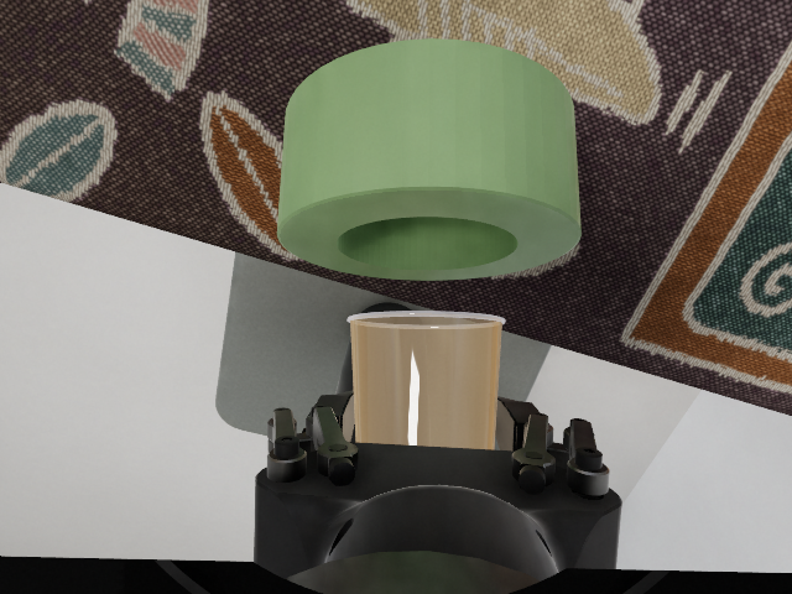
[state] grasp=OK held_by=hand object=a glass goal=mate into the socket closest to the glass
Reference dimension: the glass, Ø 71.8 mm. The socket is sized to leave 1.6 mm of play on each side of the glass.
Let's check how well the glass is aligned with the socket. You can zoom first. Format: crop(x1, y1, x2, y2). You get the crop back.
crop(220, 110, 620, 510)
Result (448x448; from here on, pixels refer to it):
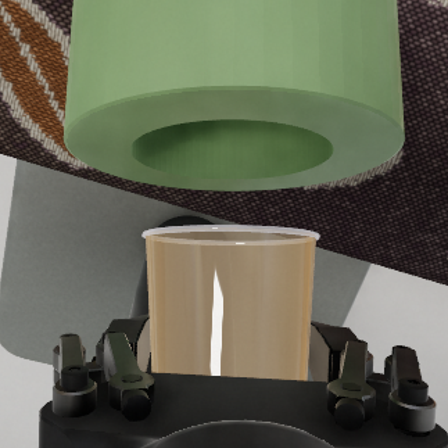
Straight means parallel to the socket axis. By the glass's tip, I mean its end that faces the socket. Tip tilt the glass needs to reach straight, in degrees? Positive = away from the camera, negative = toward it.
+3°
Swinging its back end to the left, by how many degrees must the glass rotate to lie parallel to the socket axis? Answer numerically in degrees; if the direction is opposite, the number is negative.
0
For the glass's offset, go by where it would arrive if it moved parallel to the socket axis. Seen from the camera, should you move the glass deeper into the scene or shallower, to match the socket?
Shallower
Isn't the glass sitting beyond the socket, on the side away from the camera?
Yes
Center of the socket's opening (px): [230, 155]
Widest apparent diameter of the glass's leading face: 177 px
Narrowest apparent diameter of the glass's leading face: 17 px
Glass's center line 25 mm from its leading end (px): [229, 295]
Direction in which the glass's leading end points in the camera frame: [0.02, -0.99, 0.14]
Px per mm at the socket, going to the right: 2.7
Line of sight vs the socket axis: 73°
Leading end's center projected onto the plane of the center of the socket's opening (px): [230, 171]
